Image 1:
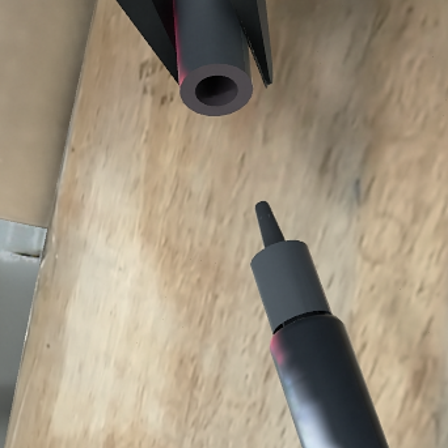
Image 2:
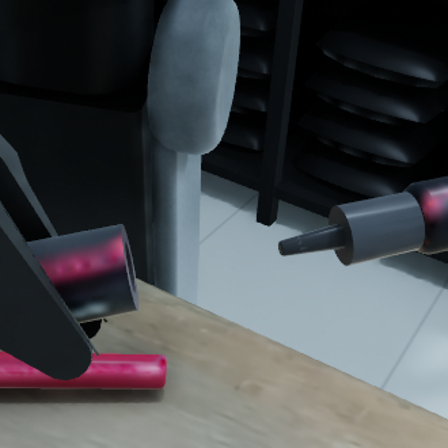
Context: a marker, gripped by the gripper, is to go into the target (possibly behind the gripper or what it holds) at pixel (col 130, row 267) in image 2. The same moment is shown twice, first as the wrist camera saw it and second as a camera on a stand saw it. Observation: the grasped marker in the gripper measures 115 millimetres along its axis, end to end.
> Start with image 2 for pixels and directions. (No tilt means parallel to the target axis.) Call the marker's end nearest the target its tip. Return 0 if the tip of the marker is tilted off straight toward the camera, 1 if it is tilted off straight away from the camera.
0
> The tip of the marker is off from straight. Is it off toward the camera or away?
toward
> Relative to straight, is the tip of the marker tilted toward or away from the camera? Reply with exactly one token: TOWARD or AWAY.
TOWARD
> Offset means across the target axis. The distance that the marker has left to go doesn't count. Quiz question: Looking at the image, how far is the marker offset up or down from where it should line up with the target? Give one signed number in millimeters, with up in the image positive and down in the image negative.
-2.0 mm
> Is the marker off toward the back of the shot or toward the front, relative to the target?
Toward the back
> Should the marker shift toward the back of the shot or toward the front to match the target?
Toward the front
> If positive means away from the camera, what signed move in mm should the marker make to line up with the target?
-6.6 mm
